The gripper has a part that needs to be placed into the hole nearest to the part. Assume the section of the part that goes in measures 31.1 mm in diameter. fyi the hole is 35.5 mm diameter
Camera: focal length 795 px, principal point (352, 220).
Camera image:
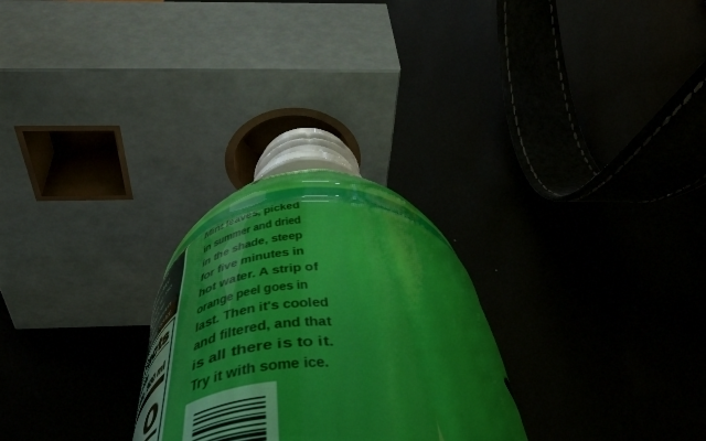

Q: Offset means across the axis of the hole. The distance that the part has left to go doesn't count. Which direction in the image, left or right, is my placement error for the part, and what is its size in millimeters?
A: Right, 3.7 mm
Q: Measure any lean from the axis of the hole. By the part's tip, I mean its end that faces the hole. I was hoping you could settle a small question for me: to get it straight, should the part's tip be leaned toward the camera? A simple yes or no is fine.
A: Yes
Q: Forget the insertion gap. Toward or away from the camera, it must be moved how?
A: Away from the camera
